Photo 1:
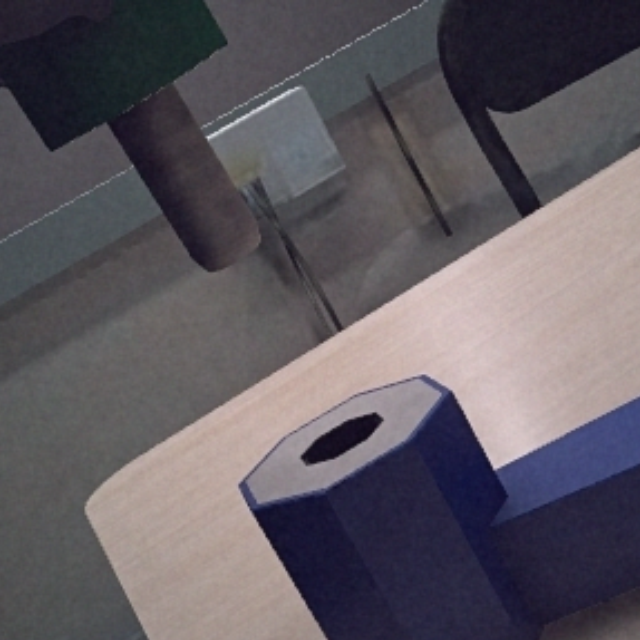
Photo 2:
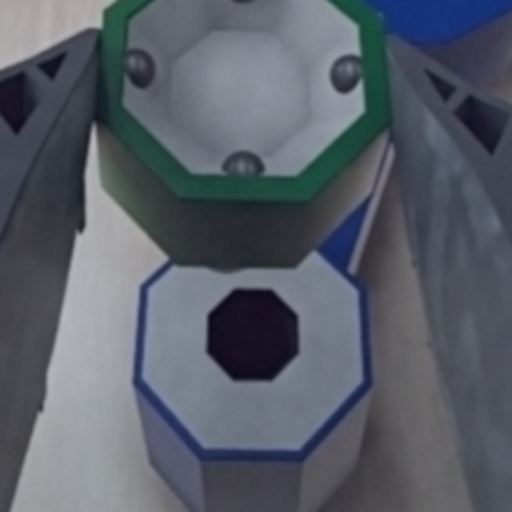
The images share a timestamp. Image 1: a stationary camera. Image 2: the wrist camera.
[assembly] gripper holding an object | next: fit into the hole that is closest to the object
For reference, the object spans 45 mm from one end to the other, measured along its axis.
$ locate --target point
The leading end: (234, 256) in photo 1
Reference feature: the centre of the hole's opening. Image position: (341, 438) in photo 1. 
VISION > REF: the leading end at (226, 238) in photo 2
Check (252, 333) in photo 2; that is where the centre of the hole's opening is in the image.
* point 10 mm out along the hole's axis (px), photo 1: (311, 385)
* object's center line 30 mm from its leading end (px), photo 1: (129, 85)
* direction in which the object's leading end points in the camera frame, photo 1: [0.49, 0.81, 0.31]
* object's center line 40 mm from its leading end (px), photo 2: (241, 86)
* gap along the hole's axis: 33.1 mm
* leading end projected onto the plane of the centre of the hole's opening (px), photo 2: (230, 335)
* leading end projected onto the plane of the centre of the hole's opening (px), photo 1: (335, 435)
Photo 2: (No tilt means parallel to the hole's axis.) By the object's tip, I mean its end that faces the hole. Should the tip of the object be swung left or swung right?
It should be swung right.
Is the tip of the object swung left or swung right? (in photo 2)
It's swung left.
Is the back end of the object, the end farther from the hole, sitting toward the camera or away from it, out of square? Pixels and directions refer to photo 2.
Toward the camera
